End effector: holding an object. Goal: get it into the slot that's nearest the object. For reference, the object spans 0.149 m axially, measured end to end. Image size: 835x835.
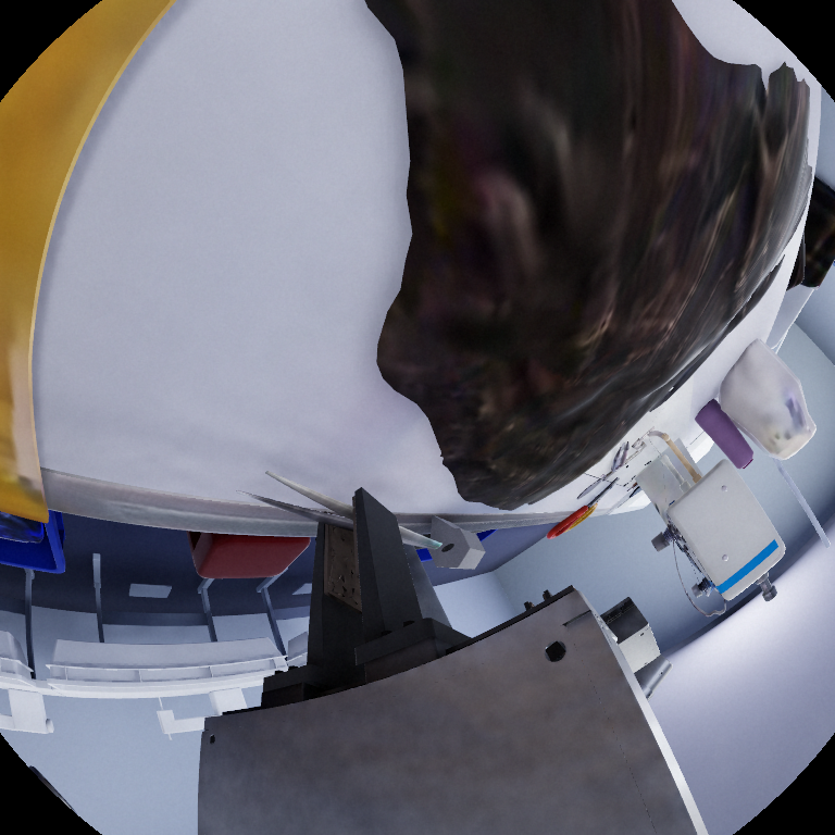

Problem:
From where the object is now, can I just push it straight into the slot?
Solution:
No. Tilt the object's tail end 4 degrees towards the camera, pivoting on its leading end. Shift the object 1 mm up in the image and 5 mm away from the camera. Then push it straight in.
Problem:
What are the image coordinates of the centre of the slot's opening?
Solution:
(447, 547)
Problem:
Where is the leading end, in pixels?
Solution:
(437, 546)
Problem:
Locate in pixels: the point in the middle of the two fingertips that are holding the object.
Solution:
(357, 517)
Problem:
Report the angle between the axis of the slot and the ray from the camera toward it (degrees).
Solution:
21
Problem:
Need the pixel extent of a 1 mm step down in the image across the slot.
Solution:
1.3
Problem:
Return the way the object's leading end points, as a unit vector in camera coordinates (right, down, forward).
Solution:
[0.48, 0.43, 0.77]
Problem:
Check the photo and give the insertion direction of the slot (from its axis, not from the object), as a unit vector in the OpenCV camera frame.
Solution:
[0.42, 0.40, 0.81]
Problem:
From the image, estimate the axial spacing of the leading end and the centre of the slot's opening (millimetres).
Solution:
31
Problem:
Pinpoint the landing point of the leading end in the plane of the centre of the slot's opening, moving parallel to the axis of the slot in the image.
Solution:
(453, 549)
